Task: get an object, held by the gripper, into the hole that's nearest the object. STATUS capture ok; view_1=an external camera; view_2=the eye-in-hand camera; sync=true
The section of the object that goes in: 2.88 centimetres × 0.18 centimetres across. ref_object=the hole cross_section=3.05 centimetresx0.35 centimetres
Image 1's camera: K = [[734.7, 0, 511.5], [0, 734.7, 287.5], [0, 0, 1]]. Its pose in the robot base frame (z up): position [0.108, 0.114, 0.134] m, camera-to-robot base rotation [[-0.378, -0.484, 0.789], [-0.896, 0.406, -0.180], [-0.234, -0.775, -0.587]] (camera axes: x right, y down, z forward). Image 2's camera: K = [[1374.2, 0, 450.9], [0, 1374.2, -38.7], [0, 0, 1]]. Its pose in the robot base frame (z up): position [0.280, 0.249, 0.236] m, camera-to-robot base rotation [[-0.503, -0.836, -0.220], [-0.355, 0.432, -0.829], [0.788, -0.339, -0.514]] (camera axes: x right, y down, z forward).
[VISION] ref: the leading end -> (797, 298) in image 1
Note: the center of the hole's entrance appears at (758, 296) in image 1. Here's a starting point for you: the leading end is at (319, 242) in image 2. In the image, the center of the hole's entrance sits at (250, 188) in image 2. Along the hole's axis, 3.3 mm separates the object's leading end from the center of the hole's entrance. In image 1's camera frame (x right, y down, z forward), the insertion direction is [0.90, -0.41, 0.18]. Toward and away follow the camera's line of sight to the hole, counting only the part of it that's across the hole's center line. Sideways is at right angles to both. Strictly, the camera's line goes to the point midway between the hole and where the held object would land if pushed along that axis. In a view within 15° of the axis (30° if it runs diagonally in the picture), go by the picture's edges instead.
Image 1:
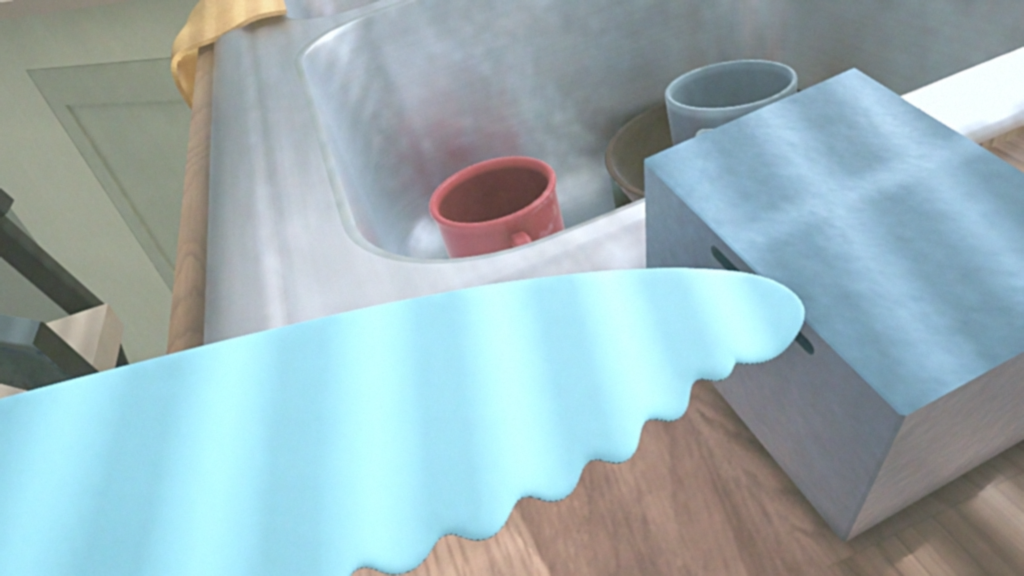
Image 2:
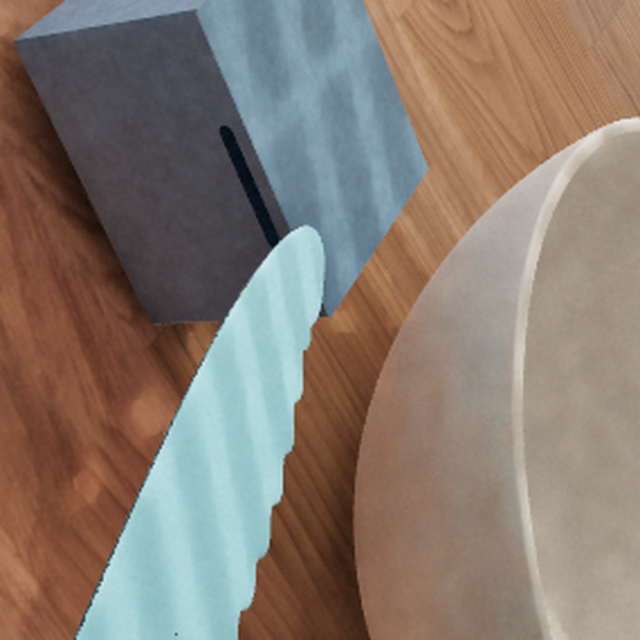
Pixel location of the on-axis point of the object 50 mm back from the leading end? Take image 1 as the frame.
(514, 367)

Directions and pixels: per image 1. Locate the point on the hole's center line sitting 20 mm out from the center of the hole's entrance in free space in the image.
(668, 341)

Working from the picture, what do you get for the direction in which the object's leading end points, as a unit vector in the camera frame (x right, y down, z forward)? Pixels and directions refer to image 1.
[0.93, -0.19, 0.32]

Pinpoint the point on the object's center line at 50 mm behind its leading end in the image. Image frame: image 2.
(251, 394)

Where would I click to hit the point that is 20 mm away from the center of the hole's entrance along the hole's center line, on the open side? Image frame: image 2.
(201, 246)

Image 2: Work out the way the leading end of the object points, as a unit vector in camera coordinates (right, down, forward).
[0.14, -0.33, 0.93]

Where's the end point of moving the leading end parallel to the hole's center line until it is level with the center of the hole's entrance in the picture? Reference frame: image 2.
(326, 232)

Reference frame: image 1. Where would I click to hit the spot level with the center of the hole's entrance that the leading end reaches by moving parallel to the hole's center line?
(814, 290)

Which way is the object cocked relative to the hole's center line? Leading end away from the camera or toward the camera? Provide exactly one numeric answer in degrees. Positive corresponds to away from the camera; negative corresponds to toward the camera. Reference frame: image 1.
10.8

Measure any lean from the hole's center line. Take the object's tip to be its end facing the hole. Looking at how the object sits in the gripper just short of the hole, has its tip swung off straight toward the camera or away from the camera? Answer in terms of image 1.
Its tip has swung 10.8° away from the camera.

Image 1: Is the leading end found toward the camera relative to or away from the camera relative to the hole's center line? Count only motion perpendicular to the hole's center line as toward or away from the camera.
toward

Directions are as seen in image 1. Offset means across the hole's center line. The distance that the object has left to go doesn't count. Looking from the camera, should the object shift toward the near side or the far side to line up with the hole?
Far side

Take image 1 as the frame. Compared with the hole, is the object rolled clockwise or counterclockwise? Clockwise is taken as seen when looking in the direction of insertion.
clockwise

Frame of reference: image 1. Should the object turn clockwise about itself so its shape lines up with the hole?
no

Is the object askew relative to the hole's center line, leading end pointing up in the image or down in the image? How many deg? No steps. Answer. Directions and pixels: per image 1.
down, 10.4 degrees

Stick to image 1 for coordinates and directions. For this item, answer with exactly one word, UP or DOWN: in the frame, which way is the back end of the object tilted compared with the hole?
UP
